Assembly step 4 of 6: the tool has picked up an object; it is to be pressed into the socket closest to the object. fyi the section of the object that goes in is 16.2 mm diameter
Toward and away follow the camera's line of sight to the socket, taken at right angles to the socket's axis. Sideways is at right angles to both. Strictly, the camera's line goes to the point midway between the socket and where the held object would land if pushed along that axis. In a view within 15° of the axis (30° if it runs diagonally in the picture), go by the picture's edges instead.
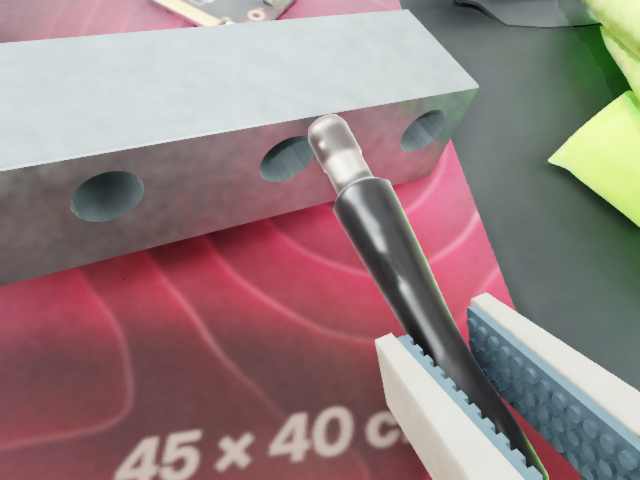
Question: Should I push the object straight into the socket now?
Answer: Not yet. Swing the object's rear end 7 degrees right and 6 degrees to the near side, pivoting on its leading end. Move the object 13.5 mm left and 7.5 mm to the far side. Then slide it straight in.
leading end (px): [323, 125]
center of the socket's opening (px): [288, 159]
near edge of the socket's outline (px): [276, 144]
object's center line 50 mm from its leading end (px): [407, 288]
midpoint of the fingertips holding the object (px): [443, 357]
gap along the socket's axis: 2.7 mm
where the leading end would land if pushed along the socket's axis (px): [319, 118]
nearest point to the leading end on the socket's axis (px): [292, 166]
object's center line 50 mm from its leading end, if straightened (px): [427, 269]
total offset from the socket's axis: 15.4 mm
